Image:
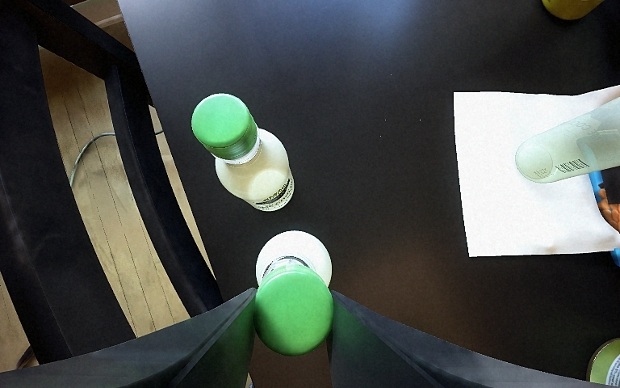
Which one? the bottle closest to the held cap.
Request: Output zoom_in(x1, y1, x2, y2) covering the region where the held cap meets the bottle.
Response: zoom_in(220, 230, 360, 370)
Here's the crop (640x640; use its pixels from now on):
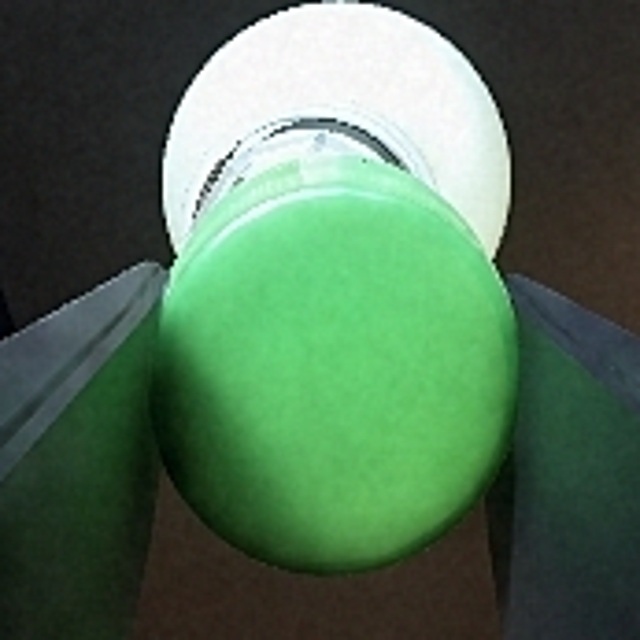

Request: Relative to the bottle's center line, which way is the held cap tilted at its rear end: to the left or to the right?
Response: Right

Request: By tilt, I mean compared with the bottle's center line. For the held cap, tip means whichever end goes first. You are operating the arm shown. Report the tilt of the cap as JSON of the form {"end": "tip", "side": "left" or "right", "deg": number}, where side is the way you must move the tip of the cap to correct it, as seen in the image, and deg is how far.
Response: {"end": "tip", "side": "right", "deg": 4.7}

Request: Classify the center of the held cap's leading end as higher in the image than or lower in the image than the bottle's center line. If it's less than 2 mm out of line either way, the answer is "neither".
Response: Lower

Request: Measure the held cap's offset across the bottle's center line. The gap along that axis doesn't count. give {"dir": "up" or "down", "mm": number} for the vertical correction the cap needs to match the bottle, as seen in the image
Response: {"dir": "up", "mm": 2.8}

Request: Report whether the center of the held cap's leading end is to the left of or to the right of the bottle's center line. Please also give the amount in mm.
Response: Right, 3.5 mm

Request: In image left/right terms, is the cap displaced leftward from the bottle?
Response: No
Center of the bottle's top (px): [297, 261]
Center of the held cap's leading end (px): [330, 322]
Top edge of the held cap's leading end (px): [332, 153]
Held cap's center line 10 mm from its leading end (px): [334, 353]
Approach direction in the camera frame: [-0.01, 0.15, 0.99]
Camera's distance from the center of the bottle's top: 11.9 cm

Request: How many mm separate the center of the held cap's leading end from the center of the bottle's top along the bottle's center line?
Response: Hard to tell when looking along the axis: roughly 8 to 21 mm. A side view would help.
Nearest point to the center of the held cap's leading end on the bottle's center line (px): [286, 285]
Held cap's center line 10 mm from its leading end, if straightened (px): [323, 352]
